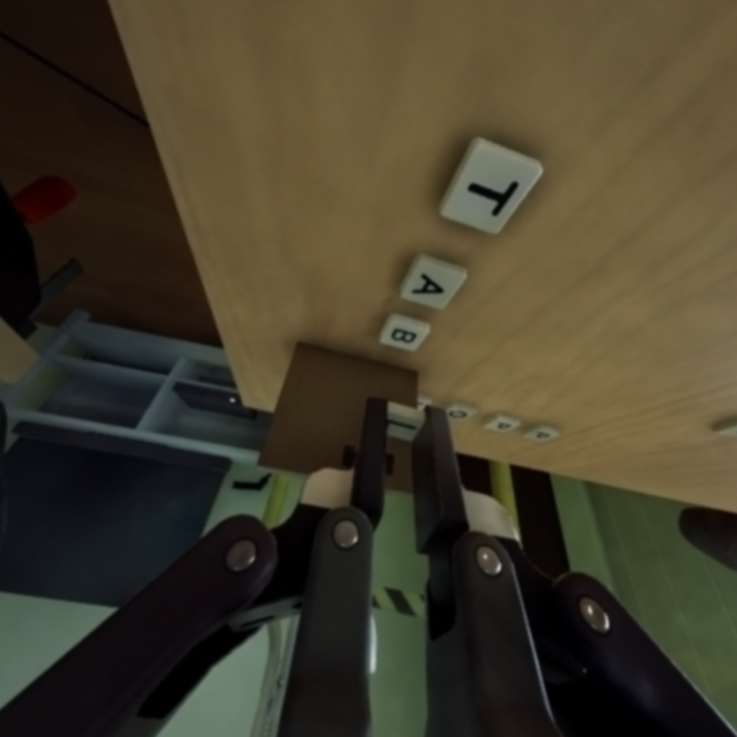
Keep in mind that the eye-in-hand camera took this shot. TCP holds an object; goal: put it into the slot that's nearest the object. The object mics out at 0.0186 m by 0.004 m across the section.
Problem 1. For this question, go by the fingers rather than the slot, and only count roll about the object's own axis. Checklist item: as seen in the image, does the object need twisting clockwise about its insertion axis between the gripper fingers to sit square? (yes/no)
No

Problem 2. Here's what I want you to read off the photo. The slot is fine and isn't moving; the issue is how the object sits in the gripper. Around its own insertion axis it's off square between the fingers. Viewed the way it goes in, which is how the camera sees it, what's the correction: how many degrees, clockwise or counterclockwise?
5 degrees counterclockwise

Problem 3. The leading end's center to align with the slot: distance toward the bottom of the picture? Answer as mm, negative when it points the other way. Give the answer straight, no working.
6

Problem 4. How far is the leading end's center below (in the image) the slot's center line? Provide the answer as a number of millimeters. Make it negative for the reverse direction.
-6

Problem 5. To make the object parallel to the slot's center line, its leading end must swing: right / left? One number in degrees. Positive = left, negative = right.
7

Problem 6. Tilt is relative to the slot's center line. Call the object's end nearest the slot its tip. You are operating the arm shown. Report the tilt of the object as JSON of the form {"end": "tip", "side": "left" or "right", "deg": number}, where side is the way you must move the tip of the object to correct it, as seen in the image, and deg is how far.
{"end": "tip", "side": "left", "deg": 7}
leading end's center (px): (394, 432)
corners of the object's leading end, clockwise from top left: (372, 421), (418, 433), (417, 443), (369, 430)
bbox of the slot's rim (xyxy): [341, 444, 394, 475]
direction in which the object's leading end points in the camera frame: [-0.13, 0.61, 0.78]
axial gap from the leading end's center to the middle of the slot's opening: 26 mm
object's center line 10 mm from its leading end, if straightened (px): (403, 424)
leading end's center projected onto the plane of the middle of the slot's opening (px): (375, 447)
